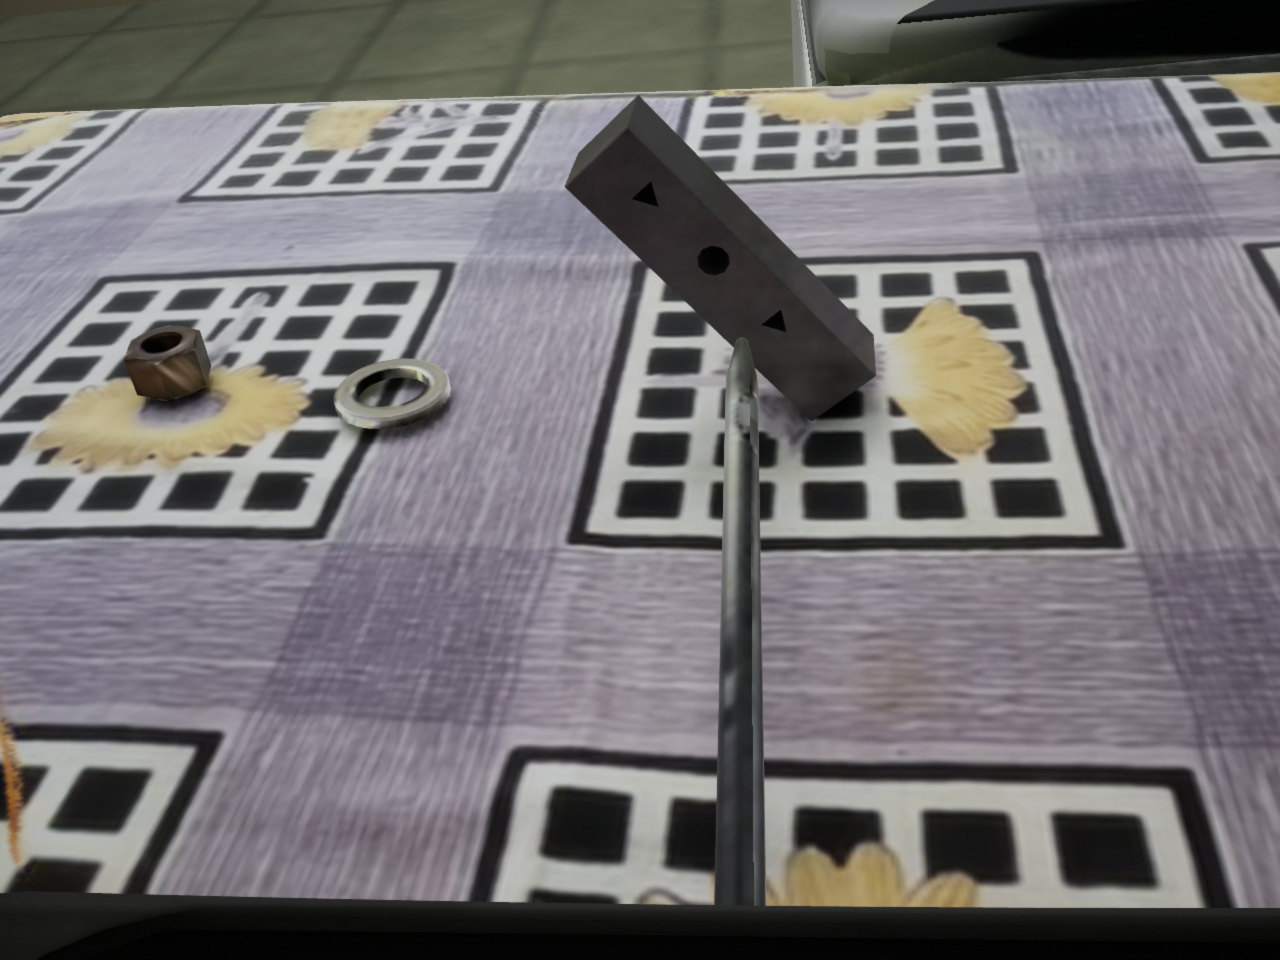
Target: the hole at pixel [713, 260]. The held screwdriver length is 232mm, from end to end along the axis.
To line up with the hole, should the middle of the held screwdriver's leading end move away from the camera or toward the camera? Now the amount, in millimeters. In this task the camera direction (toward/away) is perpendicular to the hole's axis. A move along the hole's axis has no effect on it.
toward, 2 mm
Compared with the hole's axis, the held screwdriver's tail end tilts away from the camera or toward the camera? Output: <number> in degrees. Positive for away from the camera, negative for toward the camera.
-1
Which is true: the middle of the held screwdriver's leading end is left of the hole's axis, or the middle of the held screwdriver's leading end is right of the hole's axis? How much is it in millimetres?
right, 8 mm
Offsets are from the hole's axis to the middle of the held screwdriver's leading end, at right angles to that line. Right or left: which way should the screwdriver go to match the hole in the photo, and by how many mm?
Left, 8 mm
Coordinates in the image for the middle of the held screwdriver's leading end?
[742, 342]
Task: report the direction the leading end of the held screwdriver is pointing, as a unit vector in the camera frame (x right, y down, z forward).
[0.08, -0.60, 0.79]
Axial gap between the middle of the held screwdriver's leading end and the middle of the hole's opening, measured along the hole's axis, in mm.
30 mm
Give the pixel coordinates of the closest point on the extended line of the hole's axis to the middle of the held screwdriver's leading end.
[702, 328]
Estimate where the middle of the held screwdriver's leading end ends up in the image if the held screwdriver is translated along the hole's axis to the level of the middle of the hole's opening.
[749, 273]
